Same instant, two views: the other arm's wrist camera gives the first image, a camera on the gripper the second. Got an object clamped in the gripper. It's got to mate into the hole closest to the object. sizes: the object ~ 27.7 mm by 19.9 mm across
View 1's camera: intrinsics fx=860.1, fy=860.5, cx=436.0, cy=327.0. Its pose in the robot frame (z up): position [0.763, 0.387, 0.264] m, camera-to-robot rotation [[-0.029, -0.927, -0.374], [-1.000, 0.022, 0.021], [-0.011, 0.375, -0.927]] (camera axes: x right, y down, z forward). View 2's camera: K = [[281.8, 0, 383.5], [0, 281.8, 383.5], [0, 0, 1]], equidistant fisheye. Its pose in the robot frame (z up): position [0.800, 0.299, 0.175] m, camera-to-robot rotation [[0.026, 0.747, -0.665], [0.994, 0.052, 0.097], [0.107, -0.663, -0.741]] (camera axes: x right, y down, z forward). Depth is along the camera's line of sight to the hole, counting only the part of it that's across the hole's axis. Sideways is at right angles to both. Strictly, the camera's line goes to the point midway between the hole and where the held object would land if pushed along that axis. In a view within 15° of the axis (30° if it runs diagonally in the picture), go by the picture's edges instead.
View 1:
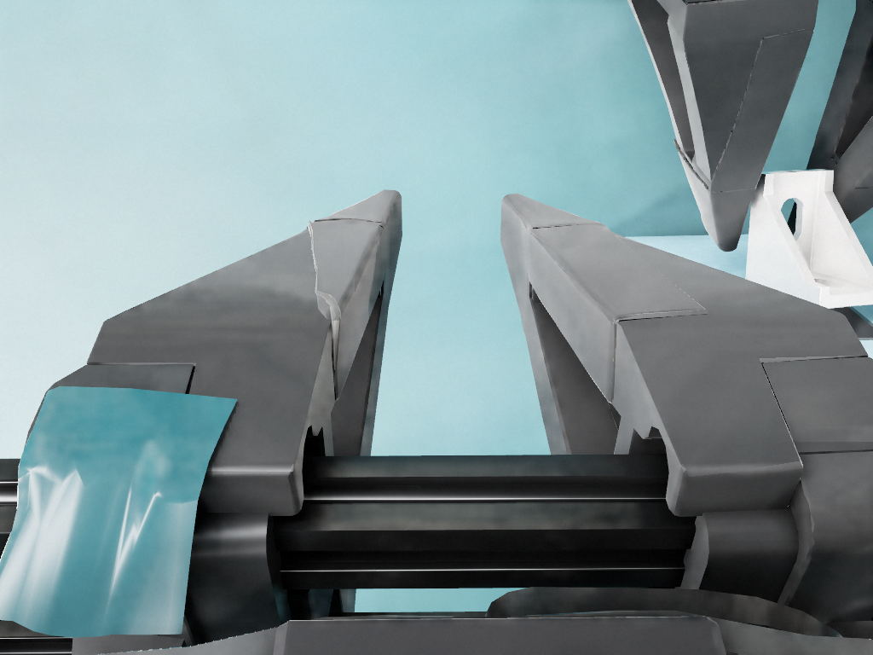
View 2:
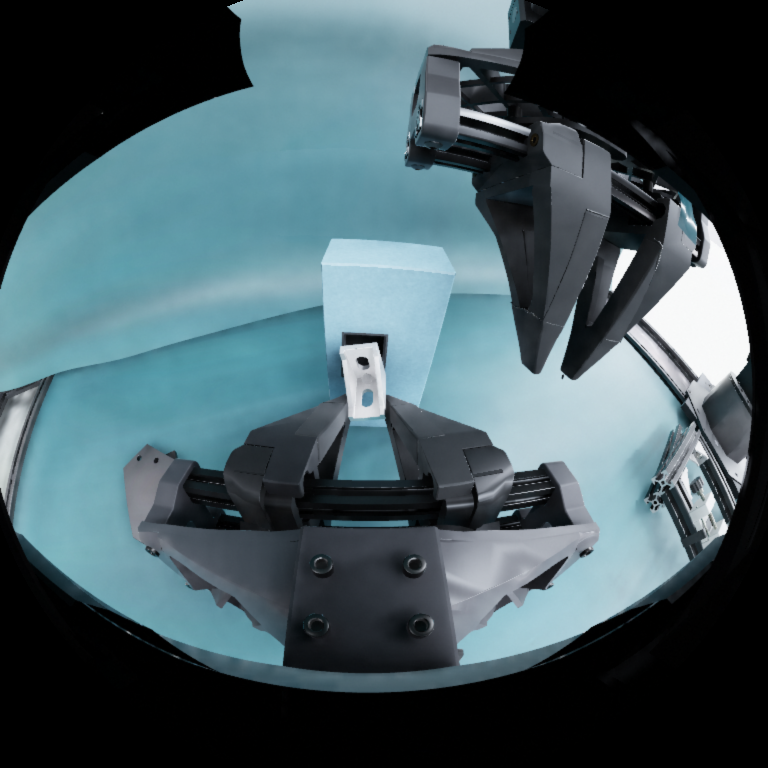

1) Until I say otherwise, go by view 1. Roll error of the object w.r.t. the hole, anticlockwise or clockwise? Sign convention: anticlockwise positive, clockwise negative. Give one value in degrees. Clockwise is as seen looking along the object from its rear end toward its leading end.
13
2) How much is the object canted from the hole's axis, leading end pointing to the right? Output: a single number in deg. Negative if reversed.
4
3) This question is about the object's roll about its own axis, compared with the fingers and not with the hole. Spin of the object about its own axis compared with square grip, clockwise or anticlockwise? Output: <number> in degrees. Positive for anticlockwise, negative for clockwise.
11
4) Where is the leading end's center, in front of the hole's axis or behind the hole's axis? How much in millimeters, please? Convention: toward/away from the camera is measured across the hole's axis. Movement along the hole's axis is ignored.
In front, 2 mm
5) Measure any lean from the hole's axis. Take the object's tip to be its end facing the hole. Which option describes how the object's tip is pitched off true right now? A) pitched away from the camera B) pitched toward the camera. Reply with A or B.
B
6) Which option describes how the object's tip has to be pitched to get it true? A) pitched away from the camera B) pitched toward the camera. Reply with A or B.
A
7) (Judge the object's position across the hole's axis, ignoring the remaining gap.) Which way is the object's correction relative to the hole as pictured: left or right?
Left
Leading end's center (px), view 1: (815, 293)
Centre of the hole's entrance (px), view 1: (807, 313)
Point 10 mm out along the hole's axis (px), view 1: (813, 273)
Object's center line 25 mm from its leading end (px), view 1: (824, 186)
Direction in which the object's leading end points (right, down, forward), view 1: [0.03, 0.97, 0.25]
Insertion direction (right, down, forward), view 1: [0.02, 0.93, 0.37]
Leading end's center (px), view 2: (363, 361)
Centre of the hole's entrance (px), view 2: (363, 357)
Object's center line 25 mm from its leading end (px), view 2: (362, 402)
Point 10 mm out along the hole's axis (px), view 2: (363, 370)
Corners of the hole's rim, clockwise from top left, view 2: (342, 334), (387, 336), (382, 377), (343, 375)
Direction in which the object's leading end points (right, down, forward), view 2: [-0.02, -0.83, 0.56]
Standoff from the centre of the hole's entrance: 6 mm
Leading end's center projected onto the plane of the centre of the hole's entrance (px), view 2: (364, 353)
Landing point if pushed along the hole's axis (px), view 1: (812, 317)
